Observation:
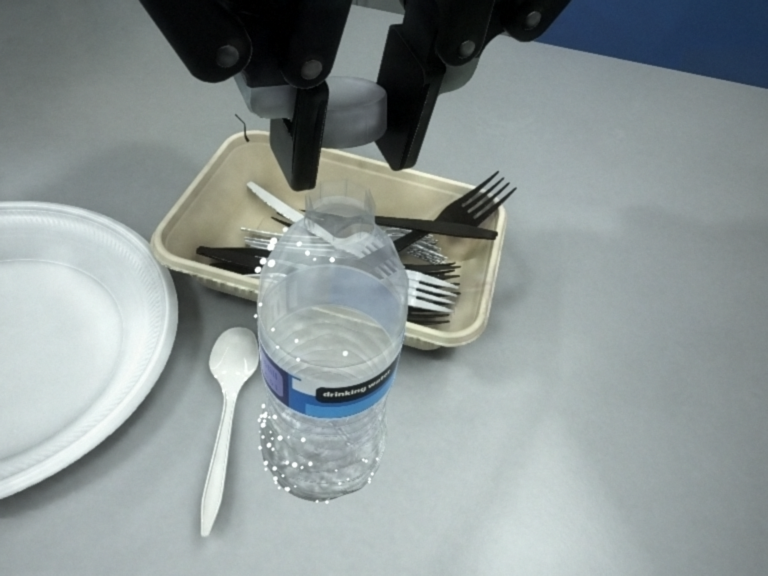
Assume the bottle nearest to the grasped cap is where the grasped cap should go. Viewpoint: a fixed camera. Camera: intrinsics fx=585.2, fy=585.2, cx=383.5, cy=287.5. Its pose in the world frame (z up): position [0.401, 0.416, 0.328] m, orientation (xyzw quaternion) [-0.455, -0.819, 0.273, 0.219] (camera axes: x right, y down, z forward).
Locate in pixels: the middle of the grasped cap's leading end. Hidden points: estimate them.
(338, 130)

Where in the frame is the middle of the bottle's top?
(341, 200)

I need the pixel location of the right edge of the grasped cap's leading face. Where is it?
(386, 129)

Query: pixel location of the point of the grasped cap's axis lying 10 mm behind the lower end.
(336, 97)

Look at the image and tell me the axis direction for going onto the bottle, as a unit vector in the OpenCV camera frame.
[-0.11, 0.65, 0.76]

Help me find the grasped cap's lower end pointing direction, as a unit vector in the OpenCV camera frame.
[0.00, 0.80, 0.60]

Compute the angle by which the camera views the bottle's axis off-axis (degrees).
49°

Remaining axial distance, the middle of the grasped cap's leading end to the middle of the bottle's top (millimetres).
27.9 mm

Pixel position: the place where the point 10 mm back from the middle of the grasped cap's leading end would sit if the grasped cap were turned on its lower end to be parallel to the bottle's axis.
(339, 101)

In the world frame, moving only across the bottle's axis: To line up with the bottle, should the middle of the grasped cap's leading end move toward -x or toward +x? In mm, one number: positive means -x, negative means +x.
1.5

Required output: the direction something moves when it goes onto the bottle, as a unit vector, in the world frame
[0.00, 0.00, -1.00]

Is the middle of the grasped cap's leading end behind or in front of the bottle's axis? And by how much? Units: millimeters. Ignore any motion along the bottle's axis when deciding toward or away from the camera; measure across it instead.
in front, 0.3 mm

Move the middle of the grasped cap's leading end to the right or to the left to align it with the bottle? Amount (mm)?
right, 2.6 mm

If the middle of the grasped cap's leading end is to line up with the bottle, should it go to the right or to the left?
right

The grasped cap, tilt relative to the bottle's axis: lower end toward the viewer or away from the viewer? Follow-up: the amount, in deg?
toward, 12°

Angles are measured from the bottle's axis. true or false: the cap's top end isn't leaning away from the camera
false

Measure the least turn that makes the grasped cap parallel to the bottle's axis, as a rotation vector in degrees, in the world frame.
[-12, 8, 0]

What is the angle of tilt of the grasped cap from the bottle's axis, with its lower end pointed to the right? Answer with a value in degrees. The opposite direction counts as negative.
6

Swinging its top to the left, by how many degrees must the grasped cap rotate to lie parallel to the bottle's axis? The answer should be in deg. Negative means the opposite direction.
-6
